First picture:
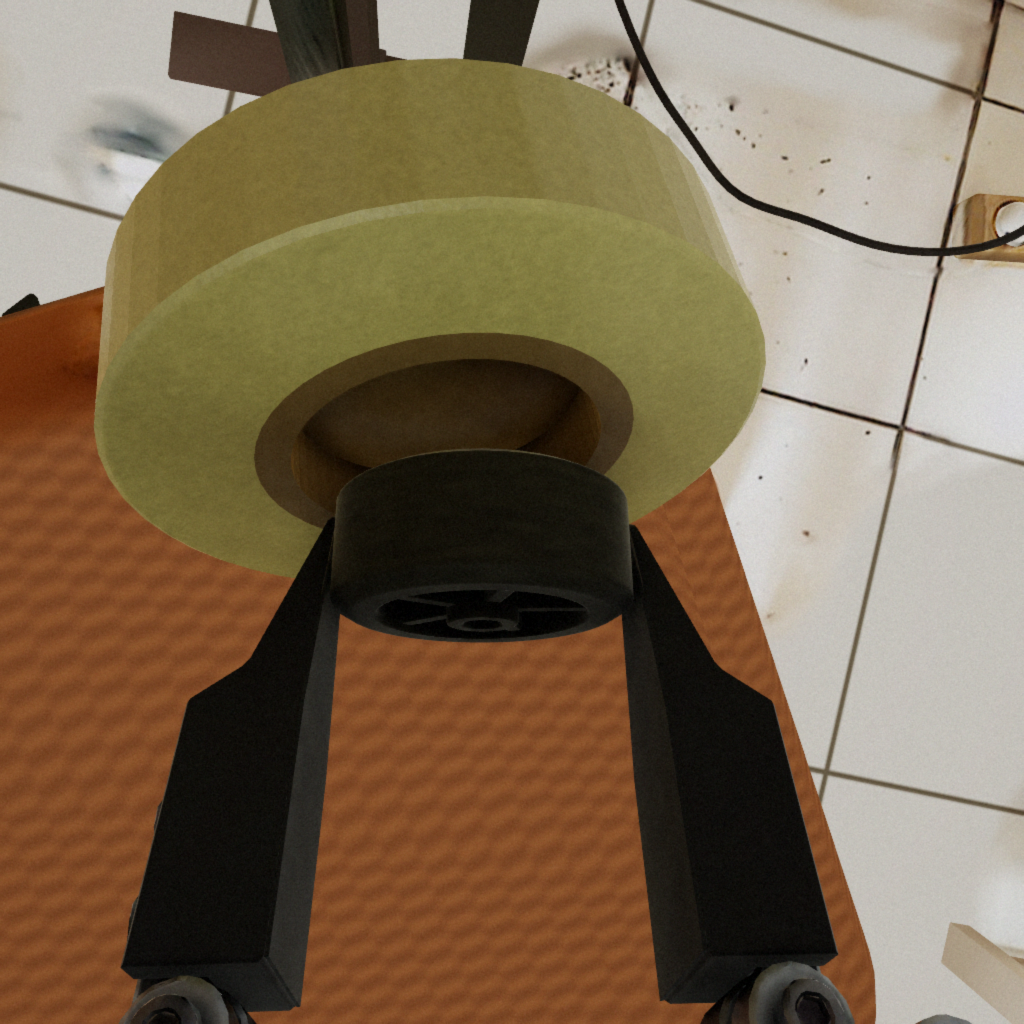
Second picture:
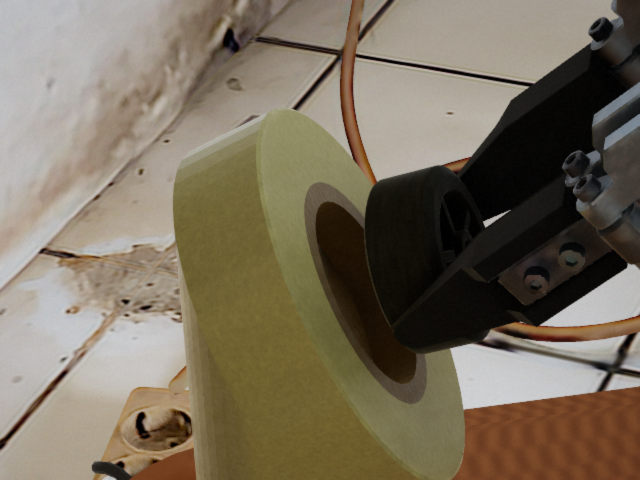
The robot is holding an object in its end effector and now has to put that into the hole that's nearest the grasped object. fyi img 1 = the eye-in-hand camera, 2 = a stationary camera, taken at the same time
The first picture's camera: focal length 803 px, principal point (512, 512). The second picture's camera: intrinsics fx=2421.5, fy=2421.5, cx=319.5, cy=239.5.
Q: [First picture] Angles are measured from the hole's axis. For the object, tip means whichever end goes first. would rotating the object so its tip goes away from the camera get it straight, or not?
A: yes
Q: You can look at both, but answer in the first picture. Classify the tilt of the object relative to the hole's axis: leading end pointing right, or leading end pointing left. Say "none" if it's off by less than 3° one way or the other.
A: right
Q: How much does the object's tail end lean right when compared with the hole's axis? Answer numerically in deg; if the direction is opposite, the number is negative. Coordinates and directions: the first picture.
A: -9.4
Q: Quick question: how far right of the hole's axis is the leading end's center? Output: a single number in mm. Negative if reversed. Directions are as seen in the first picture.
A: +4
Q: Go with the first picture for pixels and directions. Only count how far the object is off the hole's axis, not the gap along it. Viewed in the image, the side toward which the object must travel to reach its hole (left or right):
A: Left
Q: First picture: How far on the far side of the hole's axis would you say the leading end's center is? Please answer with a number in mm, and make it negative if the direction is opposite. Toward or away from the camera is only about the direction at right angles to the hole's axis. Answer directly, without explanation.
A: 0
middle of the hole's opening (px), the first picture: (450, 457)
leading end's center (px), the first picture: (482, 494)
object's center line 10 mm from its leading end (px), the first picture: (482, 561)
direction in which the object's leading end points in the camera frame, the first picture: [-0.01, -0.94, 0.35]
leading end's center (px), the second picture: (393, 269)
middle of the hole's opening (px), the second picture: (367, 292)
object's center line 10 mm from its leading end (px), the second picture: (433, 259)
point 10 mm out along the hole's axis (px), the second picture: (405, 274)
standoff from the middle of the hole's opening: 7 mm
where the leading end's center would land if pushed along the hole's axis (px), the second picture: (366, 281)
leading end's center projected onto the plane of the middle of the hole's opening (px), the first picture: (475, 452)
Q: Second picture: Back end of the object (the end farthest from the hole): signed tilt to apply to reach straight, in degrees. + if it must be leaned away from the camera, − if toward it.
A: 4.1°
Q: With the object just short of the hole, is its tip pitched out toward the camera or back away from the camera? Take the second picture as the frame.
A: Back away from the camera
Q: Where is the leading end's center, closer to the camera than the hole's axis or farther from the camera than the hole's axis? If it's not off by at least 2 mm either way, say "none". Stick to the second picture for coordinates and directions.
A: farther
